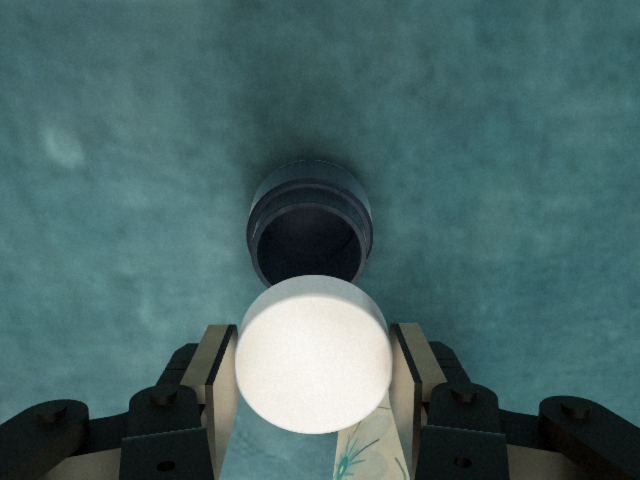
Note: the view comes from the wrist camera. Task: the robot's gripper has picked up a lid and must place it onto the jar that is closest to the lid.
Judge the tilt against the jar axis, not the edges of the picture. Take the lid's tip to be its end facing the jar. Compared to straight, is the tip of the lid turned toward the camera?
No

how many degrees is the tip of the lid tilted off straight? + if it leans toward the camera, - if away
-8°

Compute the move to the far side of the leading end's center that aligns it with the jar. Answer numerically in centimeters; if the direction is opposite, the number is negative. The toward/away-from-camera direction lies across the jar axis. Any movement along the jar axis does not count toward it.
-0.87

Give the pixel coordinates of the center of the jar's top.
[309, 255]

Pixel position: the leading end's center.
[313, 343]

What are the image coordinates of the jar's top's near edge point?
[310, 201]

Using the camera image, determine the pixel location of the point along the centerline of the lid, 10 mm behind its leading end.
[314, 363]

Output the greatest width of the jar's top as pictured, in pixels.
117 px

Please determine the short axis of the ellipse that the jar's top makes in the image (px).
102 px

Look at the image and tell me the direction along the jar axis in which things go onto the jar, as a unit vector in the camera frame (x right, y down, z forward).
[0.01, -0.45, 0.89]

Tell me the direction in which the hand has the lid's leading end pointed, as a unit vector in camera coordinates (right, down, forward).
[-0.01, -0.33, 0.94]

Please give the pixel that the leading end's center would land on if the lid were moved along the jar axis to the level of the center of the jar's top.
[315, 279]
